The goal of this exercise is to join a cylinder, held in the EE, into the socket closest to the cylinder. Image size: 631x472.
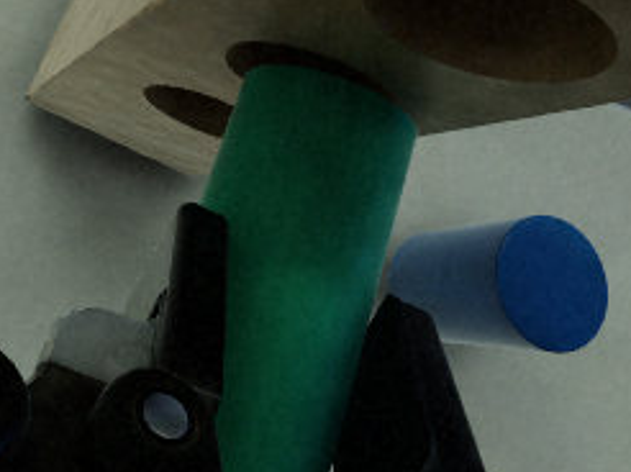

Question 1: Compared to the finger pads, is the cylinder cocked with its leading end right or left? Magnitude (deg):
Left, 1°

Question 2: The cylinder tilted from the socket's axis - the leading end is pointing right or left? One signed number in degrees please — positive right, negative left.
0

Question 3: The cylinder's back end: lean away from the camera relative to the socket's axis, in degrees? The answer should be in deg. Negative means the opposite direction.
1
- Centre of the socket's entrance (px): (309, 84)
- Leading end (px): (330, 103)
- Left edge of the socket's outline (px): (224, 55)
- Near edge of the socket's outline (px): (318, 53)
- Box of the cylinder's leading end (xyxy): [246, 62, 418, 140]
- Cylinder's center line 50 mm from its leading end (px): (226, 434)
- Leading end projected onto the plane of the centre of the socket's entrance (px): (334, 89)
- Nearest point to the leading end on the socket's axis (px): (305, 98)
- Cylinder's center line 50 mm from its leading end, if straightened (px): (229, 435)
